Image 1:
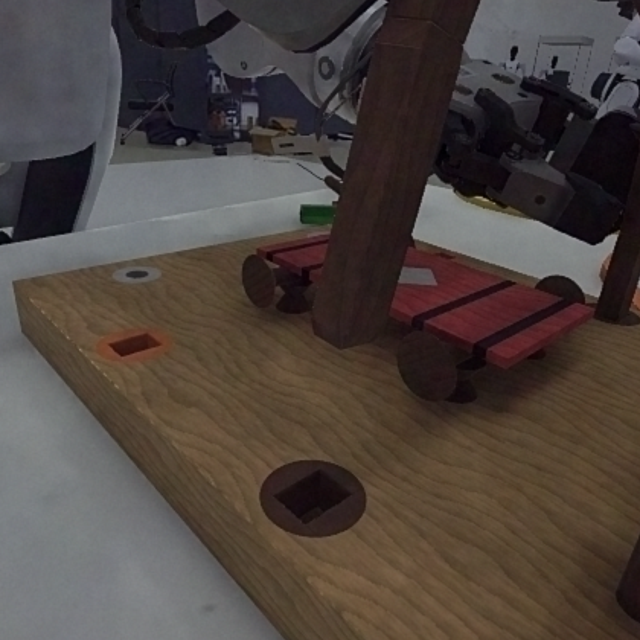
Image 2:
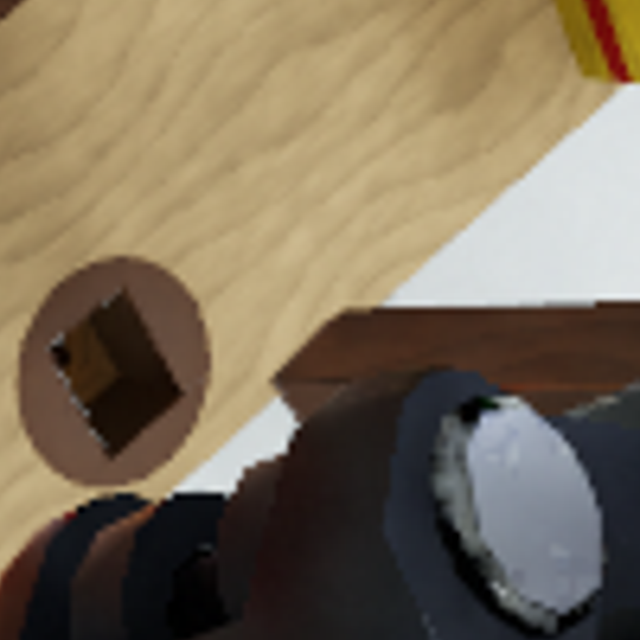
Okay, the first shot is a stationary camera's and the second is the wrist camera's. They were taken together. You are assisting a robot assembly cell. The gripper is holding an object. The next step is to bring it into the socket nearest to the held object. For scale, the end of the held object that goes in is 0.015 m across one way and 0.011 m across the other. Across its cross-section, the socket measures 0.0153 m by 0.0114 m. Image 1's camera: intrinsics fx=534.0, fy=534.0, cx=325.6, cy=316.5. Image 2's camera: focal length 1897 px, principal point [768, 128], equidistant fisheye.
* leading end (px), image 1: [344, 338]
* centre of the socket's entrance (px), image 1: [313, 495]
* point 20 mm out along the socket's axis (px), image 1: [317, 432]
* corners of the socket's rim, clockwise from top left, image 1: [275, 496], [320, 470], [350, 494], [305, 523]
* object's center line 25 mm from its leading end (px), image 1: [370, 236]
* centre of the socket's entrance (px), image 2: [116, 373]
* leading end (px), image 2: [327, 400]
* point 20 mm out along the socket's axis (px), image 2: [214, 405]
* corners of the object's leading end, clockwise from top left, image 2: [320, 318], [389, 419], [334, 482], [262, 380]
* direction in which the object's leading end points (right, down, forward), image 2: [-0.77, 0.09, 0.63]
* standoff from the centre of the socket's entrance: 44.0 mm
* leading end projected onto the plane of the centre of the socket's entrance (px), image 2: [90, 330]
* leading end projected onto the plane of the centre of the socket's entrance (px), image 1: [331, 483]

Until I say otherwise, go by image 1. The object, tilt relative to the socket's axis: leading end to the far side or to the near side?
near side

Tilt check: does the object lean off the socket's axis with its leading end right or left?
left

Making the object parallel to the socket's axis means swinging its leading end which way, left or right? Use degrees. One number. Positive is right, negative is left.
8.9

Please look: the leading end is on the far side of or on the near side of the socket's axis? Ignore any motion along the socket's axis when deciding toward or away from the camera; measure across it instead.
far side

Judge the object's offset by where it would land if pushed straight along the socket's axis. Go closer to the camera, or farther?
Closer.

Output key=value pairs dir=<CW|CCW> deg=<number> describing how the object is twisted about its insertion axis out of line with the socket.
dir=CCW deg=3.8

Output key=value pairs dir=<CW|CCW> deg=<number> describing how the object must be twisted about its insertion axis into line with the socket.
dir=CW deg=3.8

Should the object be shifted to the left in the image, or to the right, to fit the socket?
It should be shifted to the left.

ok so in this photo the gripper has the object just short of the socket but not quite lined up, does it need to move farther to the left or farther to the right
farther to the left
